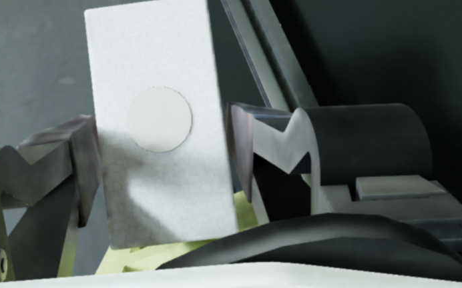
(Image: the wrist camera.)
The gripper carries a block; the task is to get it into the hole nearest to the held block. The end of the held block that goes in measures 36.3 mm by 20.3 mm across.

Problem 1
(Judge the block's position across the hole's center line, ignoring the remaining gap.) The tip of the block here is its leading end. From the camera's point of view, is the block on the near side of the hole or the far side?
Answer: The near side.
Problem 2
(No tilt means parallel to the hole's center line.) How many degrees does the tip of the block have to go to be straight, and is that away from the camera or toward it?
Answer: 3°, away from the camera
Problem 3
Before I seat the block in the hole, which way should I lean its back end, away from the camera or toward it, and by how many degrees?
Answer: Toward the camera, by 3 degrees.
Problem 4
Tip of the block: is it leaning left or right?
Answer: Left.
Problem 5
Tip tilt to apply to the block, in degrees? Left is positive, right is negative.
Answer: -15°
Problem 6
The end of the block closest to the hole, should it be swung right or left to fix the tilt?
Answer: It should be swung right.
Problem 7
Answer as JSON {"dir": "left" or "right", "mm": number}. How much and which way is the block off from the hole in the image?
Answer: {"dir": "right", "mm": 2}
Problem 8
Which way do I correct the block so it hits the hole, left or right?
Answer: left
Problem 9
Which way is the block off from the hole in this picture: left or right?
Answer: right
